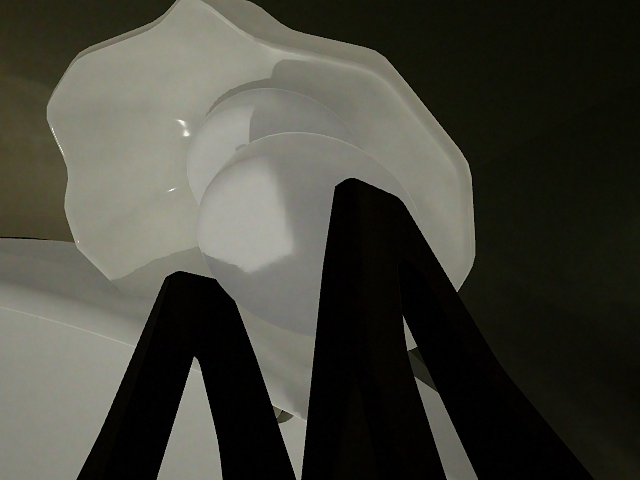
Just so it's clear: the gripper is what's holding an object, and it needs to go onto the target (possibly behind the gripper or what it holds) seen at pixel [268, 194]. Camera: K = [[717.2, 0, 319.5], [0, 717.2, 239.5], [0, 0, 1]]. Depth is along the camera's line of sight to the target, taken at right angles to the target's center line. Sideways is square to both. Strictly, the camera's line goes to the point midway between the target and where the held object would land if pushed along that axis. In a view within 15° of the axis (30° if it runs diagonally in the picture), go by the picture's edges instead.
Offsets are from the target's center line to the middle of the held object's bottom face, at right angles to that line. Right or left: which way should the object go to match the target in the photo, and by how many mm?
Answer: Left, 12.3 mm

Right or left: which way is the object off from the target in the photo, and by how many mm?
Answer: Right, 12.3 mm

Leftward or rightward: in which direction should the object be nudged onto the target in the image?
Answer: Leftward

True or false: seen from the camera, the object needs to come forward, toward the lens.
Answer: False
